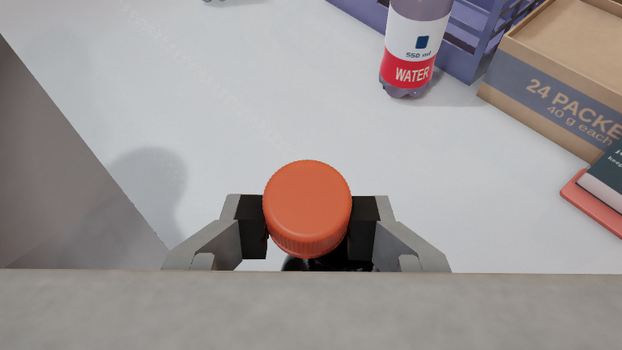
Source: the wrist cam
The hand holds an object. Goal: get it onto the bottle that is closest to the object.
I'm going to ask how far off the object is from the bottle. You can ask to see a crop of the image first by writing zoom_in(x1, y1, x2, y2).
zoom_in(200, 120, 390, 310)
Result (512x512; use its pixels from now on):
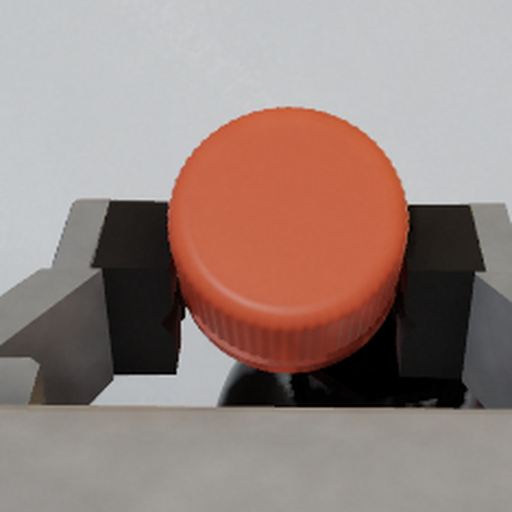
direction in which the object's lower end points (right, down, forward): [0.00, 0.41, 0.91]
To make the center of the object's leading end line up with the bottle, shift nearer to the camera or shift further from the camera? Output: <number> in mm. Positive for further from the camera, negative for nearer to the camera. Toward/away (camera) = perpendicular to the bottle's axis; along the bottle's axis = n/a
-5.8
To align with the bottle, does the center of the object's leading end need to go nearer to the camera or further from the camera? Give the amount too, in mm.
nearer, 5.8 mm
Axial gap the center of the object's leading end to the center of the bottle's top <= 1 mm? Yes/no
no
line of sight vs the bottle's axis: 24°
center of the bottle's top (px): (383, 326)
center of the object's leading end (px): (289, 264)
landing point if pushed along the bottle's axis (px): (291, 288)
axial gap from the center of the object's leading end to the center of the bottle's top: 7.8 mm
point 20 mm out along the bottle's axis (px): (389, 261)
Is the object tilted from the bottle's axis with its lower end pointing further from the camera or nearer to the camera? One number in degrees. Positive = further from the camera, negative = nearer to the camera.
9
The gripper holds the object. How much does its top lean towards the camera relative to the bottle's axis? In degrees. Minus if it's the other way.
9
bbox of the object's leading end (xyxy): [179, 164, 398, 373]
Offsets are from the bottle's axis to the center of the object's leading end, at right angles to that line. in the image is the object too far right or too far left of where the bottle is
too far left
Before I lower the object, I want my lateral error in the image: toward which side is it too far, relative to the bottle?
The left.
